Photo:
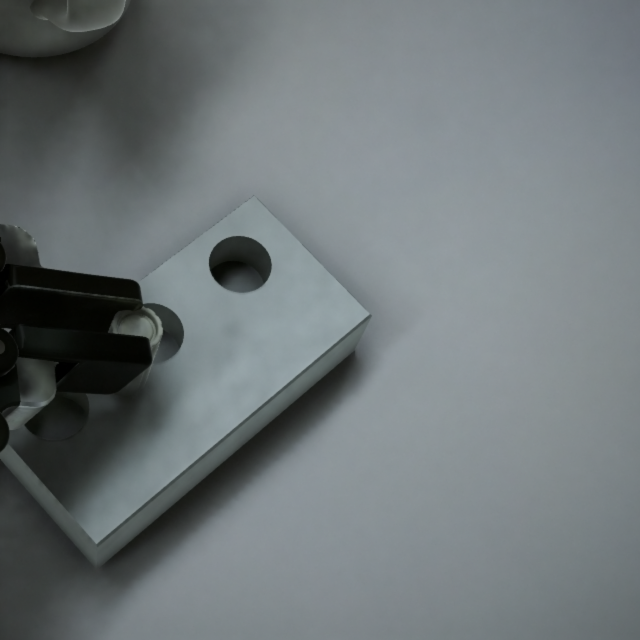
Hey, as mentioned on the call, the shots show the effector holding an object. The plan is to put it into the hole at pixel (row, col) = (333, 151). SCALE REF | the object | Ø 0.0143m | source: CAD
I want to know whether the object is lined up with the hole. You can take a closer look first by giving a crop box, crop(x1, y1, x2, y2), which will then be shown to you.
crop(0, 220, 250, 470)
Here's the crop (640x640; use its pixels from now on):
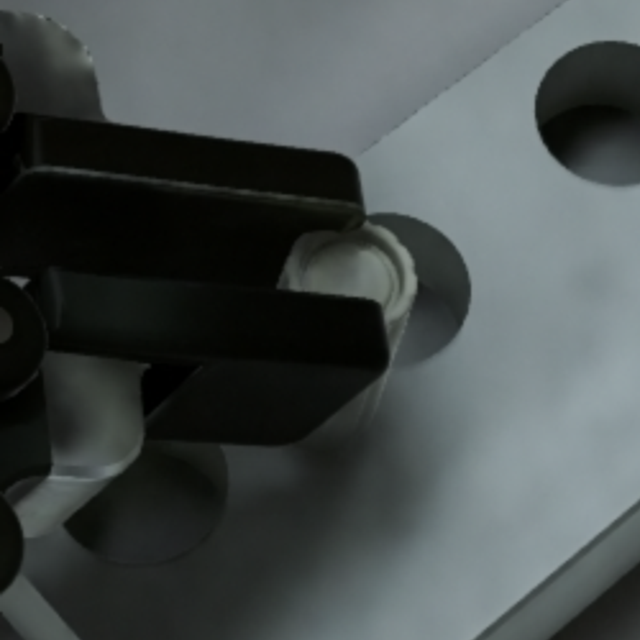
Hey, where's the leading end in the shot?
(312, 390)
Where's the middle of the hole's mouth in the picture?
(386, 289)
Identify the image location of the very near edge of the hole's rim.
(380, 367)
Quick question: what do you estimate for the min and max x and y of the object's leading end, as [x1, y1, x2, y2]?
[246, 331, 377, 451]
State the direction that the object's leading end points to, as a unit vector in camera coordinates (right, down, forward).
[-0.28, 0.45, 0.85]
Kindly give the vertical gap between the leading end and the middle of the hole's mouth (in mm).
1.2 mm
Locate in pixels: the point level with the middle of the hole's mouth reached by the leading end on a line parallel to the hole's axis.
(312, 394)
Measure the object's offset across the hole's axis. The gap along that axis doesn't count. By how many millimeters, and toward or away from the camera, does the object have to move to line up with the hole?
13.1 mm away from the camera.
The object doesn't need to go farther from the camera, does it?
Yes, it does.
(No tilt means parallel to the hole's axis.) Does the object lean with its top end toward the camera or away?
away
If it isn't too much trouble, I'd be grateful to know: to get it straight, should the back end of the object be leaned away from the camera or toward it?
Toward
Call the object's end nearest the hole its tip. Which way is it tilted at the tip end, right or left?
left
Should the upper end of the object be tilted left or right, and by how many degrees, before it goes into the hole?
Left, 6 degrees
